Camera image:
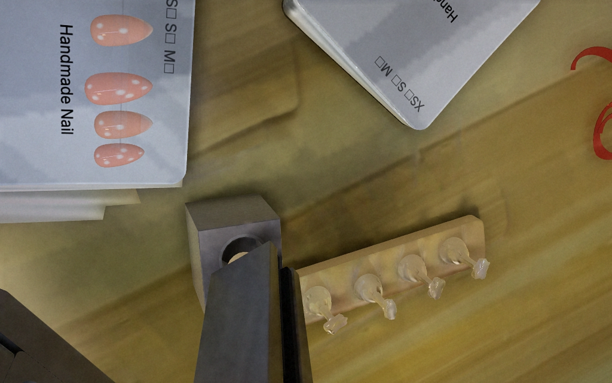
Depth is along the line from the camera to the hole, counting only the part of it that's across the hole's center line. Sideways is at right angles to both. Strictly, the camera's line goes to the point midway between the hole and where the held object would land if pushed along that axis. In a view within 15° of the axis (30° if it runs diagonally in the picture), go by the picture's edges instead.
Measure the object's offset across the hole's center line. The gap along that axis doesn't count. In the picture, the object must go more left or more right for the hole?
More right
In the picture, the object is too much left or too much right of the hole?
Too much left
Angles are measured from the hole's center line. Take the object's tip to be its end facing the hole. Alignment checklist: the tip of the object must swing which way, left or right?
right
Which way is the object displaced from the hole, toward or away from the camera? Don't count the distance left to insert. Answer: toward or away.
away
